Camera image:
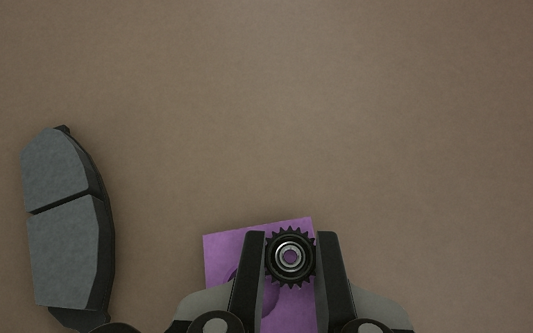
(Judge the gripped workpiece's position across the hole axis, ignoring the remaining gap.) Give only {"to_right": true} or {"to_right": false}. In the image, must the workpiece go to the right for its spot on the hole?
{"to_right": false}

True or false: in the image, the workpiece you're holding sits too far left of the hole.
False

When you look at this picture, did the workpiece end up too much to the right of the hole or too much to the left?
right

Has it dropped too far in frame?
No

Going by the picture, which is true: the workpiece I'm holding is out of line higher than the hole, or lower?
higher

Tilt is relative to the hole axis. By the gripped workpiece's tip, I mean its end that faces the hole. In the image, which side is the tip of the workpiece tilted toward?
Left

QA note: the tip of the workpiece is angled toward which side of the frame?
Left

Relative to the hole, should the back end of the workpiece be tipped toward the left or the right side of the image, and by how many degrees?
Toward the left side, 5 degrees
